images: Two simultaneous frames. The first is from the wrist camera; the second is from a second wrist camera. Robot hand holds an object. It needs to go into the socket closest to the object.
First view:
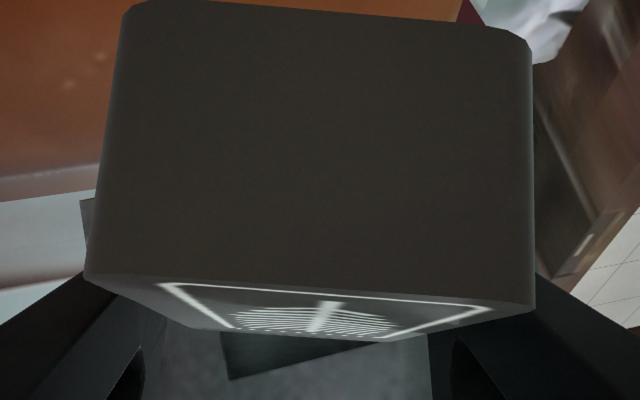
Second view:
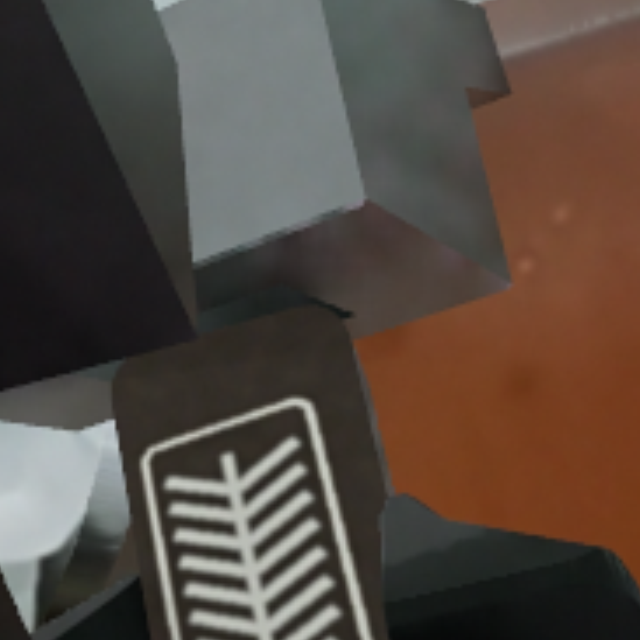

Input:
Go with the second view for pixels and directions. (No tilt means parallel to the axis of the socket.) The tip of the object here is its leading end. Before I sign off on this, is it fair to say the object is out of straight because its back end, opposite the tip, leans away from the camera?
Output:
No
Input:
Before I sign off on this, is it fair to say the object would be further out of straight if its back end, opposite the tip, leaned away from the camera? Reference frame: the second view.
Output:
No
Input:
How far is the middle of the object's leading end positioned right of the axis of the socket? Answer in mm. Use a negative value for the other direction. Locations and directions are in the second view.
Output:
4
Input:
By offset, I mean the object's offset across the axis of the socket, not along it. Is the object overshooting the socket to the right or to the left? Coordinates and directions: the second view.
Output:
right
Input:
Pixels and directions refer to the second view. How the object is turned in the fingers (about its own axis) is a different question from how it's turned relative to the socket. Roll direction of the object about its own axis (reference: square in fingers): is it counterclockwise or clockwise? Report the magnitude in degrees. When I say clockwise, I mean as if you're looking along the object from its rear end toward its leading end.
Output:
clockwise, 1°
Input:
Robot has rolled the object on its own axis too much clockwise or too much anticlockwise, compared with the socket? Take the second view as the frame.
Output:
clockwise
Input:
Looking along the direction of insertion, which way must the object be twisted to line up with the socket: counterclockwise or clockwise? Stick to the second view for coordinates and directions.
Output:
counterclockwise
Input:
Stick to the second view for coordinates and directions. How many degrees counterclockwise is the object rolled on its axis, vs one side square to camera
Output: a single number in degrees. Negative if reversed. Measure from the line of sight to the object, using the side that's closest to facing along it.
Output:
8
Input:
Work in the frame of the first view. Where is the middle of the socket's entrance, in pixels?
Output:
(317, 285)
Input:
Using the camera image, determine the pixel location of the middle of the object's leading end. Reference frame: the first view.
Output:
(295, 275)
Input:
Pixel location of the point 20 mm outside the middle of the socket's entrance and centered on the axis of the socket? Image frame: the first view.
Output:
(327, 255)
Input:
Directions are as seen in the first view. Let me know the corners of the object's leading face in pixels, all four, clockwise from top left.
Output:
(218, 212), (380, 224), (375, 341), (206, 330)
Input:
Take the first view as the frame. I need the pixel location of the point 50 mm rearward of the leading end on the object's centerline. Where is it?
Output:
(301, 216)
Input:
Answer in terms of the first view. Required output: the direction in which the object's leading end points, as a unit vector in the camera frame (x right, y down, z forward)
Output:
[-0.05, 0.24, 0.97]
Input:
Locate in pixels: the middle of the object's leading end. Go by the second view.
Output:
(236, 353)
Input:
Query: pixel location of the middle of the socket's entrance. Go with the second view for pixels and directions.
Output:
(204, 341)
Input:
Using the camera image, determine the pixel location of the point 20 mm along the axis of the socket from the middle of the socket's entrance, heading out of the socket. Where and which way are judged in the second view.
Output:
(231, 471)
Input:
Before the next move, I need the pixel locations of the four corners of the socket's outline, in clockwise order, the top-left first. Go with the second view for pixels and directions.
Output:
(45, 368), (280, 284), (357, 314), (141, 388)
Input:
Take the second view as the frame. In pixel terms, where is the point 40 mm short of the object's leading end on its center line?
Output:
(294, 614)
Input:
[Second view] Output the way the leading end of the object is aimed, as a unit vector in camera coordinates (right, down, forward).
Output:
[-0.21, -0.94, 0.27]
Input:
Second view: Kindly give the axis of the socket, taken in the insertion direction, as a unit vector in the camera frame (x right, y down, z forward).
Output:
[-0.21, -0.97, 0.14]
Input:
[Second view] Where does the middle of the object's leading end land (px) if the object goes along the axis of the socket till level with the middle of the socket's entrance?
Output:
(233, 335)
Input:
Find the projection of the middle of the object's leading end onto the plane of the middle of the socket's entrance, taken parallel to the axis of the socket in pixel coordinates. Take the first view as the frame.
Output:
(295, 279)
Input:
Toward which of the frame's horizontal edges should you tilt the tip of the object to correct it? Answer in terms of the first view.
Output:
Toward the bottom edge
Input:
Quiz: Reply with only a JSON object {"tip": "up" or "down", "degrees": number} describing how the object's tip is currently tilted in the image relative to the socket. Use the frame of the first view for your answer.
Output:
{"tip": "up", "degrees": 7}
